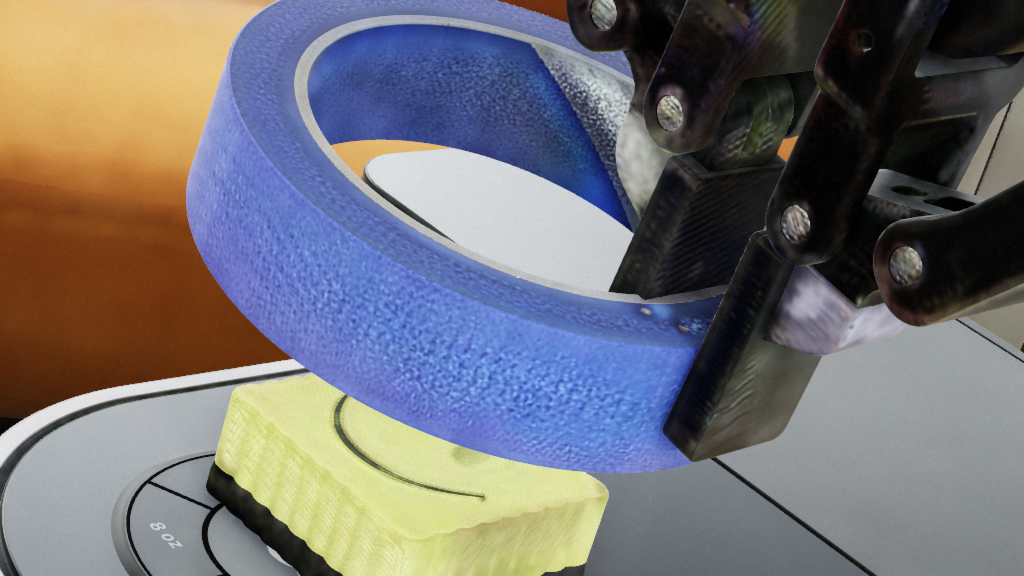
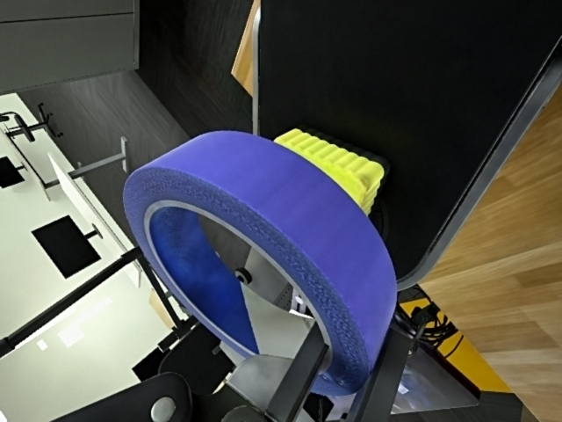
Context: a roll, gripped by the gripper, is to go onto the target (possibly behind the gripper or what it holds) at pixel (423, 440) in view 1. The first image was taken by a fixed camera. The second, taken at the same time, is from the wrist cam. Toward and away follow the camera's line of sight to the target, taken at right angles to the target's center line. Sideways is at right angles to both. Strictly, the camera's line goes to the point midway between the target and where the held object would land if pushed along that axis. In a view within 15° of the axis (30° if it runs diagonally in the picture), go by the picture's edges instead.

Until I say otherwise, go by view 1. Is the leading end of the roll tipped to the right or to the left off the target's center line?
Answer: Left
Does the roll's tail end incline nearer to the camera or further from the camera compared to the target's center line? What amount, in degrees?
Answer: 7° nearer
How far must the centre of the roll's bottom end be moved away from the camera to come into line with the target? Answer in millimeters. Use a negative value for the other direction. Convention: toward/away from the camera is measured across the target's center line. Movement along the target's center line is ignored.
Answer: 5
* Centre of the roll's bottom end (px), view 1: (487, 271)
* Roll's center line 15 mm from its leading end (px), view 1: (517, 197)
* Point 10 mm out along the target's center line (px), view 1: (438, 391)
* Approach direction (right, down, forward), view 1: [-0.27, 0.87, 0.40]
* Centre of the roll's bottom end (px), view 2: (266, 252)
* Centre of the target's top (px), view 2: (310, 201)
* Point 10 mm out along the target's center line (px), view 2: (297, 210)
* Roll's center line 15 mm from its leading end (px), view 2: (243, 278)
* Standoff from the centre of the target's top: 36 mm
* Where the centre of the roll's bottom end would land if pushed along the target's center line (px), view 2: (317, 209)
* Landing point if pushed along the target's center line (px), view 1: (430, 457)
